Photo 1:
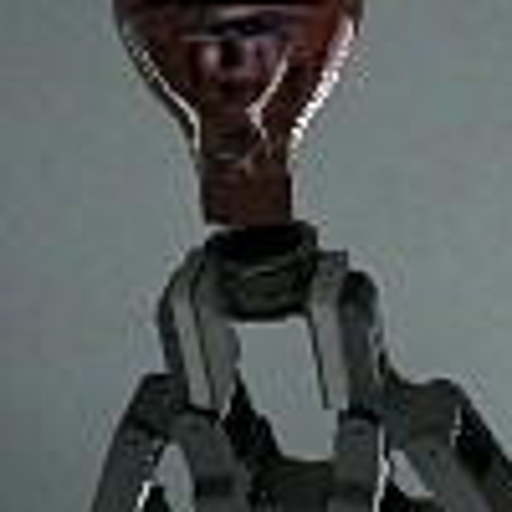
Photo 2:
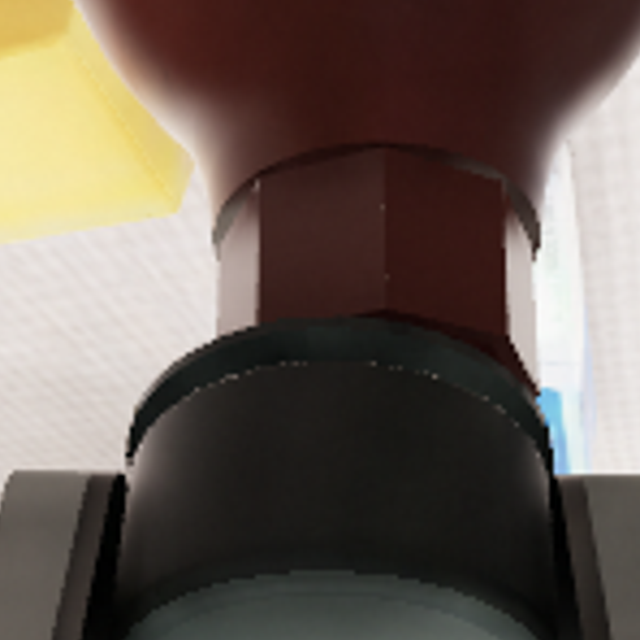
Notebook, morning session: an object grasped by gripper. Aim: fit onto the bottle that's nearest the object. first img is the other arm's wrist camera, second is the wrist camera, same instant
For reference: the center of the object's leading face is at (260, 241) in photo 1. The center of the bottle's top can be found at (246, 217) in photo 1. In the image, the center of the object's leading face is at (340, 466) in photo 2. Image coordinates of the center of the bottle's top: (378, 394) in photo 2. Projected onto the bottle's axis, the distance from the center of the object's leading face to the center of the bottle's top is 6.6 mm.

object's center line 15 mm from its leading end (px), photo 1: (267, 294)
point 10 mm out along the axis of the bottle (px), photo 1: (248, 256)
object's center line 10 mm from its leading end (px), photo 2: (337, 588)
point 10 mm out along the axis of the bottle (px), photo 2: (379, 522)
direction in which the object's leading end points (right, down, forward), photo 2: [0.01, -0.86, 0.51]
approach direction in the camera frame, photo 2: [-0.01, -0.95, 0.30]
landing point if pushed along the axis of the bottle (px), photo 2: (340, 382)
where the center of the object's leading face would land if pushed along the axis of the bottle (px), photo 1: (259, 216)

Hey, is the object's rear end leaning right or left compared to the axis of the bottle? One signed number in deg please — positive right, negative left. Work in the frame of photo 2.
-1

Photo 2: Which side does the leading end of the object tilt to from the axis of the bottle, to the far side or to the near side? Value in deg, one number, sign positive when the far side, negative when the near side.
13

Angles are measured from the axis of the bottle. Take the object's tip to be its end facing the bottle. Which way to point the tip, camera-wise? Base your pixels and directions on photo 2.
Toward the camera.
